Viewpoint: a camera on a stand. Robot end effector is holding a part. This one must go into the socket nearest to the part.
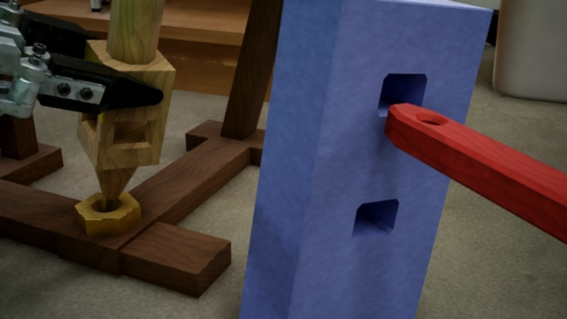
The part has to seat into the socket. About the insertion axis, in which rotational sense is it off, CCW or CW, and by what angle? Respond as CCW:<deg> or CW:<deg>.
CCW:3

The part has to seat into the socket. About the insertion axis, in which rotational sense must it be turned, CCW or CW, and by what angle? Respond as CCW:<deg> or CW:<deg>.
CW:3

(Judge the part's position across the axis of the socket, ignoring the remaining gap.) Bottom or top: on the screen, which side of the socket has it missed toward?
bottom

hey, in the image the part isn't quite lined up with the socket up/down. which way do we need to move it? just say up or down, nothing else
up

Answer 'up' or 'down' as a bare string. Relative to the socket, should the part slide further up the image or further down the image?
up

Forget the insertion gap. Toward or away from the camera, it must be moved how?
Away from the camera

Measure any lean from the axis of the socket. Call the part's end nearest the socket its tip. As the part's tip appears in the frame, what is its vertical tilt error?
Tip tilted up
